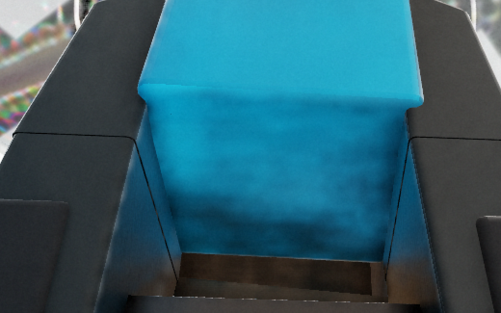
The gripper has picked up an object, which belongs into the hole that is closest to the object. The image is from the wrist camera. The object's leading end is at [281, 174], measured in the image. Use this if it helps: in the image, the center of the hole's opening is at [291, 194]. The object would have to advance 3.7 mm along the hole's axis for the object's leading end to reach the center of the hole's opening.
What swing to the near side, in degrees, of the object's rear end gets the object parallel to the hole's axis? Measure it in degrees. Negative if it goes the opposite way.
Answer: -1.7
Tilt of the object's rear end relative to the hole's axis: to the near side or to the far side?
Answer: Near side
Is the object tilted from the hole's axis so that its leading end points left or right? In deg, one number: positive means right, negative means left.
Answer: 5.8
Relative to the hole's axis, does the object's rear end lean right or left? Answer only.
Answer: Left
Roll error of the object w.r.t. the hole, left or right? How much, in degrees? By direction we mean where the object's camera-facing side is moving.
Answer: 1.0 deg left
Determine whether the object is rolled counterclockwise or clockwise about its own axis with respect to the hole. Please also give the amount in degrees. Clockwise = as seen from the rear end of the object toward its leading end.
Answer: 1.0 deg clockwise
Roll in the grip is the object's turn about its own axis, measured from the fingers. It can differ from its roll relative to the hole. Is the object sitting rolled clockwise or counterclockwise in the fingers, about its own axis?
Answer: Clockwise
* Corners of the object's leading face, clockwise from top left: [195, 96], [379, 111], [387, 272], [158, 254]
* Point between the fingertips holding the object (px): [283, 69]
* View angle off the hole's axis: 40.6 deg
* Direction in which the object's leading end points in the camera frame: [-0.06, 0.71, 0.70]
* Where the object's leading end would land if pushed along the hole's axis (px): [277, 190]
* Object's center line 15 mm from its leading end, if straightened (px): [298, 101]
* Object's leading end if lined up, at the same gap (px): [295, 178]
